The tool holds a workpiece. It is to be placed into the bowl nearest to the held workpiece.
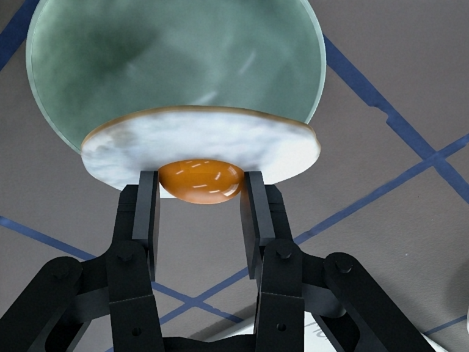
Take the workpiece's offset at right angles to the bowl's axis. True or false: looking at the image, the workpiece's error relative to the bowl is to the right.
True
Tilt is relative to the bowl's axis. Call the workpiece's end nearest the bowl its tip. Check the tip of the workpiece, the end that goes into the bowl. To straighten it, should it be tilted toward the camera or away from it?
Away from it
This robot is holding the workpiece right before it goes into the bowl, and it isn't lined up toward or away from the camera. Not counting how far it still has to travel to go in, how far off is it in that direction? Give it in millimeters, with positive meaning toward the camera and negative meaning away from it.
-16.7 mm
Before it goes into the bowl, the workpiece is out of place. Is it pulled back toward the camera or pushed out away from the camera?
Pushed out
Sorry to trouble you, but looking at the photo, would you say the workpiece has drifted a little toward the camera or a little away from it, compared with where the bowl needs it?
away
